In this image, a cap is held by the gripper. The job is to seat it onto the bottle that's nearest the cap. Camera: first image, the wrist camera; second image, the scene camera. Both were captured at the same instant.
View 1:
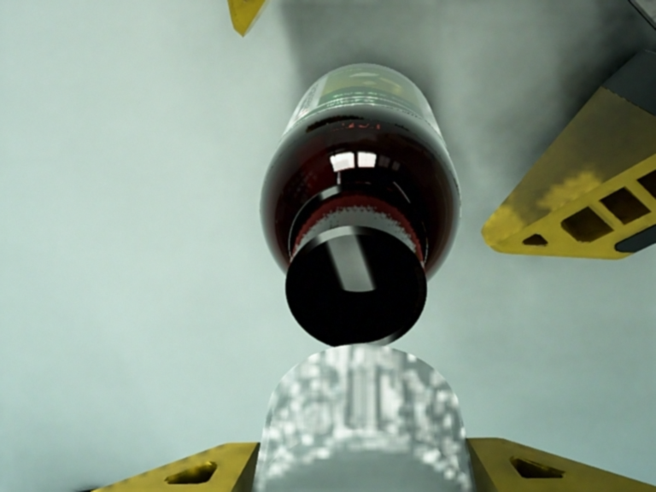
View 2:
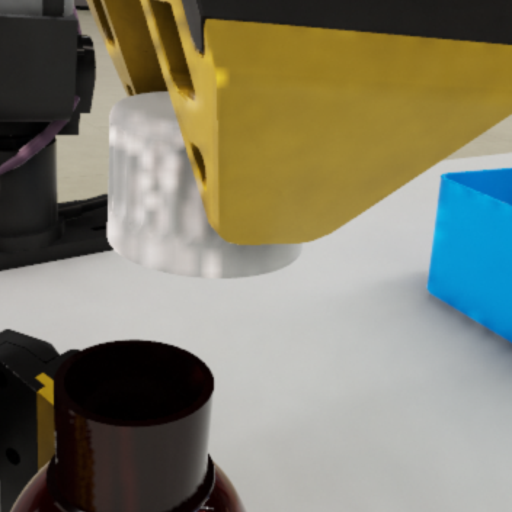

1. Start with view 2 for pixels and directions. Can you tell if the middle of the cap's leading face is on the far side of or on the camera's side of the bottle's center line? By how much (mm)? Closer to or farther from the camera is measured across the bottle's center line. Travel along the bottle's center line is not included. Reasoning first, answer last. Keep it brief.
View 2: leading end at (205, 239), bottle at (135, 379)
View 1: leading end at (363, 425), bottle at (355, 291)
Let g be the gap along the axis, d the offset away from view 2's camera, and s the offset to the right in view 2
s ≈ 9.8 mm
In view 2 it looks 21.6 mm out along the axis: 0.84 g + 0.54 d - 0.03 s = 21.6
In view 1 it looks 2.1 mm across the axis (right is positive): 0.99 d - 0.17 s = 2.1
Solving: g = 23.6 mm, d = 3.8 mm
Answer: far side, 3.8 mm
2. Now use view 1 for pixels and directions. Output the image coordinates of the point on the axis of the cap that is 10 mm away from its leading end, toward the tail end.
(363, 474)
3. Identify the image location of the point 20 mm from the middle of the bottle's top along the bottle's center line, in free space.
(352, 355)
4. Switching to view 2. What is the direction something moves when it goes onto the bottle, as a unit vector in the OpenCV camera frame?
[-0.09, 0.90, 0.43]
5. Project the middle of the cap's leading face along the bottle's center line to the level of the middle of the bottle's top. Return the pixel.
(196, 368)
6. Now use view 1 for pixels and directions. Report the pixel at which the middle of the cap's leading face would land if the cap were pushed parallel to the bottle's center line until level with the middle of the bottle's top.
(364, 340)
